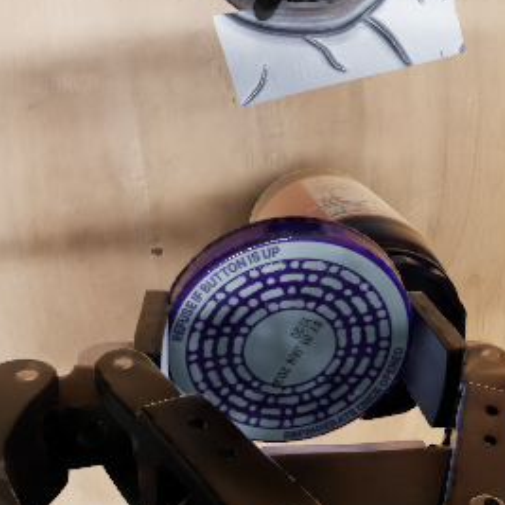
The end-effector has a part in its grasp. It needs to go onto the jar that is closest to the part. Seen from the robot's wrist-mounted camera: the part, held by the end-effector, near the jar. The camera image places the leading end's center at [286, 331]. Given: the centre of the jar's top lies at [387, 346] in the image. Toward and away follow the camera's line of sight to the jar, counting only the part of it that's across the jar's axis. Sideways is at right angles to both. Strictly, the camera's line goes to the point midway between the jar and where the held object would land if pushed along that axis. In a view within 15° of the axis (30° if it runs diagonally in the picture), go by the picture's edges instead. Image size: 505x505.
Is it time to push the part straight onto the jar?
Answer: No. Swing the part's rear end 3° to the right and 6° nearer to the camera, pivoting on its leading end. Move the part 24.8 mm to the right and 36.5 mm further from the camera. Then guide it straight on.
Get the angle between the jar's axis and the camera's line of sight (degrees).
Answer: 34
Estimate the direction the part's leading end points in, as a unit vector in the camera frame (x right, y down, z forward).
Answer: [0.00, -0.45, 0.89]
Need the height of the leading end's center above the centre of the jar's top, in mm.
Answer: 25.8
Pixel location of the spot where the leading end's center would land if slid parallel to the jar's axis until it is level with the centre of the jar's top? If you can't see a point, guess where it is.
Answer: [273, 293]
